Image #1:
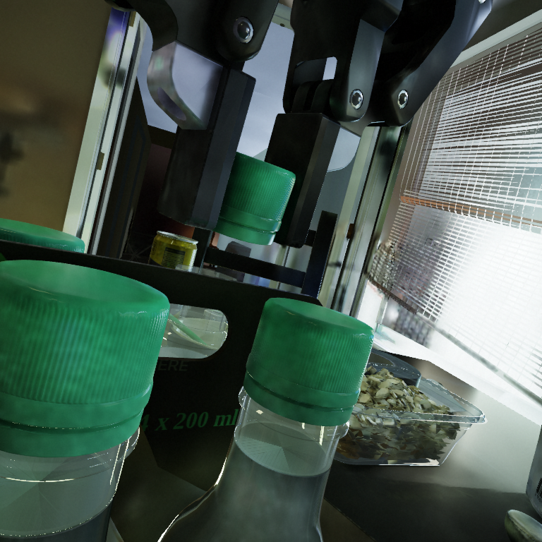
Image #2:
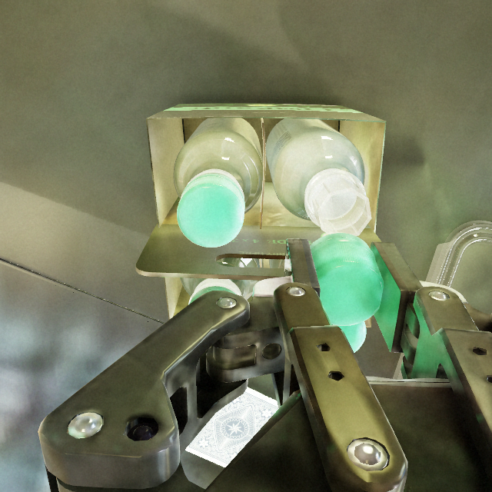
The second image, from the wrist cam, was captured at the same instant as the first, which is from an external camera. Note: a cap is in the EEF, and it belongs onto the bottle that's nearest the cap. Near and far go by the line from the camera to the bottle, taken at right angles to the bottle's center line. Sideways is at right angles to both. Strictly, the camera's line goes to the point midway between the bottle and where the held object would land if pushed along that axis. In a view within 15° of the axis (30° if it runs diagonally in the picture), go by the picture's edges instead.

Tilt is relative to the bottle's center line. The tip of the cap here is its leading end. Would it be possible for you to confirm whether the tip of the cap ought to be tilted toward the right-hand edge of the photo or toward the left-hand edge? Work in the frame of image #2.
It ought to be tilted toward the left-hand edge.

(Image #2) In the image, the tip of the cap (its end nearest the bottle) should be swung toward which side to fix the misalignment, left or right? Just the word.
left

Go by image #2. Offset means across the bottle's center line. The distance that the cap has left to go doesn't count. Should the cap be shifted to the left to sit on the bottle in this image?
No

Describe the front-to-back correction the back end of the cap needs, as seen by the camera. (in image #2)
Leaning toward the camera

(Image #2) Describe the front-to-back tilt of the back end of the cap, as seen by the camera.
Leaning away from the camera

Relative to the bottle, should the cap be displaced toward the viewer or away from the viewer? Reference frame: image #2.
Toward the viewer

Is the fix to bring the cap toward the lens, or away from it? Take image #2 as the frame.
Toward the lens, 9.2 mm.
